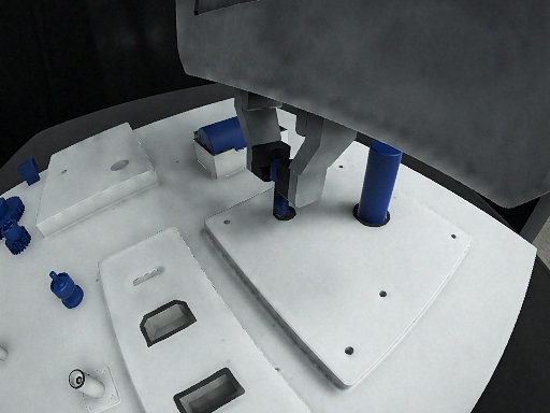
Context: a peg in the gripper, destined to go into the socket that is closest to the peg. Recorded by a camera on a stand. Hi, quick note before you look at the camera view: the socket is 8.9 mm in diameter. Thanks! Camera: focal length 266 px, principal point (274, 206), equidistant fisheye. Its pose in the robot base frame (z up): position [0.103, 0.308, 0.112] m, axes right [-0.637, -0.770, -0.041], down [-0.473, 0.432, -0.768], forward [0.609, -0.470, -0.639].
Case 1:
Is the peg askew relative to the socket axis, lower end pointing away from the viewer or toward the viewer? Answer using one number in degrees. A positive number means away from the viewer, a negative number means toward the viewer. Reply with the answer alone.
-4
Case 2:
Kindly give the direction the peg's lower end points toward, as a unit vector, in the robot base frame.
[0.00, 0.12, -0.99]
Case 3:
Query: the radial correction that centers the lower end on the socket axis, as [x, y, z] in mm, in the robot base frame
[-0.6, -2.4, 0.0]
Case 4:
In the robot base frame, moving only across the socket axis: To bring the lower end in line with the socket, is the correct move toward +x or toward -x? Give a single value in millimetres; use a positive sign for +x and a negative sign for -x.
-0.6
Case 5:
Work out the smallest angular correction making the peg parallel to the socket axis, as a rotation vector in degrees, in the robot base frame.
[-7, 0, 0]
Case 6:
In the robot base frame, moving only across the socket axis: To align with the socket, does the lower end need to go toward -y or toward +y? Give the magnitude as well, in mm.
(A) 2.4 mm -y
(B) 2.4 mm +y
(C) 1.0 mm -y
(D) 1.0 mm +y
A
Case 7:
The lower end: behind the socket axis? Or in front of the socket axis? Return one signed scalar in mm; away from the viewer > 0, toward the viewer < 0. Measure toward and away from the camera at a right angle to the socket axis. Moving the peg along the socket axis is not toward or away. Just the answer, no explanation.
-1.1
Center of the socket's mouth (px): (284, 212)
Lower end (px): (280, 210)
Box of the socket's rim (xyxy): [276, 207, 292, 218]
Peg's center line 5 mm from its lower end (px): (281, 203)
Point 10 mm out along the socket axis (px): (284, 198)
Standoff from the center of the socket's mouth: 2.3 mm
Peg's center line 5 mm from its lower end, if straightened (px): (280, 203)
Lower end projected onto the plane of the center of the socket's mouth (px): (280, 214)
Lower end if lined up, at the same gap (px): (284, 209)
